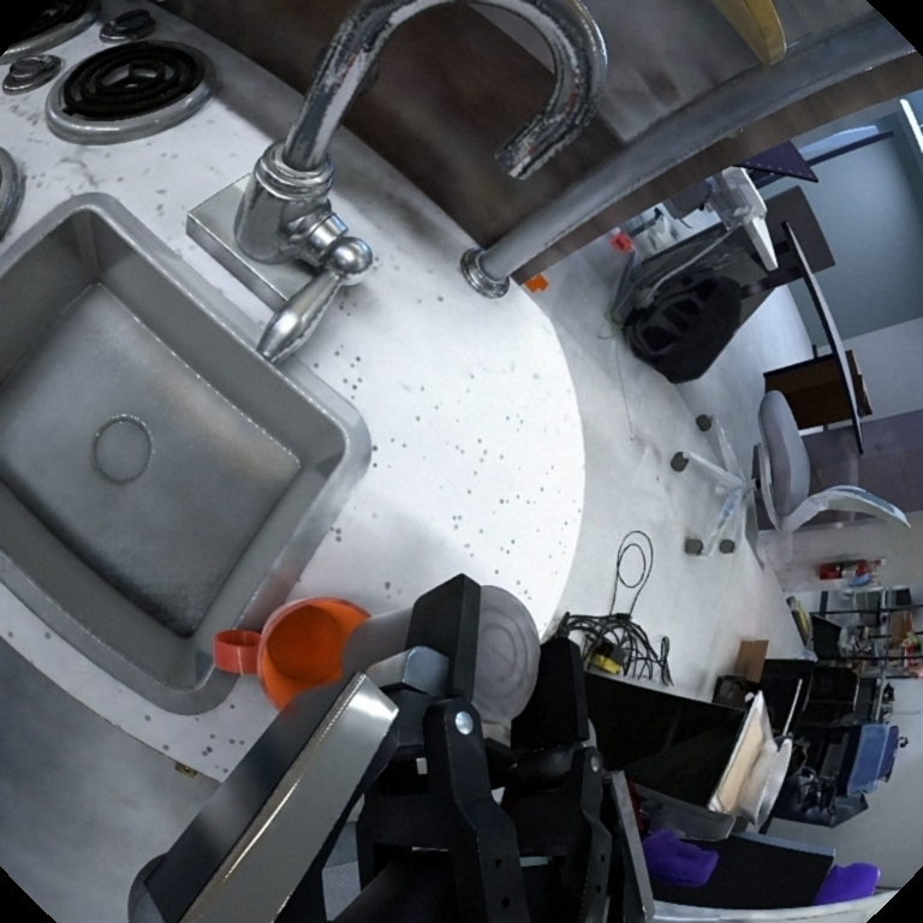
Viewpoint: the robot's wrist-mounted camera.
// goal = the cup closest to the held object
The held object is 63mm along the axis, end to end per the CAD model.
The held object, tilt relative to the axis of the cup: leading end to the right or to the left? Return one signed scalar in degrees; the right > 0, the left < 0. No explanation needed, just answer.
-10.1
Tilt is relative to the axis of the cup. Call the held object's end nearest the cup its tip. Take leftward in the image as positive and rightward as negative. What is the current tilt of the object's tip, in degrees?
10.1°
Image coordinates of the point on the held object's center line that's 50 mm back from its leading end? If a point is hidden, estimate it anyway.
(473, 658)
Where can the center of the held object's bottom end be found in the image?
(387, 666)
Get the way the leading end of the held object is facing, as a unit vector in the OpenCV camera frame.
[-0.67, 0.41, 0.62]
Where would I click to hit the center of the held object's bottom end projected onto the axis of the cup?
(336, 675)
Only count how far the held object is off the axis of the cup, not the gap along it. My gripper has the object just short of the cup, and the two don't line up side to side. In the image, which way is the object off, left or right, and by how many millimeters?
Right, 21.7 mm
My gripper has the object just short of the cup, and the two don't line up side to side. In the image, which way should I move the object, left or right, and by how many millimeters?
Left, 21.7 mm
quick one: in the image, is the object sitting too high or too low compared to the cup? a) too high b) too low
a
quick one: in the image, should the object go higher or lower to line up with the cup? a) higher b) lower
b
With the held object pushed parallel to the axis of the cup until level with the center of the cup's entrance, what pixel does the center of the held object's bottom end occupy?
(375, 658)
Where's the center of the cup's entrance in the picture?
(326, 665)
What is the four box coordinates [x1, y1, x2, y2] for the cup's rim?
[262, 602, 386, 723]
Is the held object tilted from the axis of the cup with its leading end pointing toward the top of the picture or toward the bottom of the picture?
down
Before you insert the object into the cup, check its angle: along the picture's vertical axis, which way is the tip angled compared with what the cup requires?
Down
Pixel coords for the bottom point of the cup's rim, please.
(330, 723)
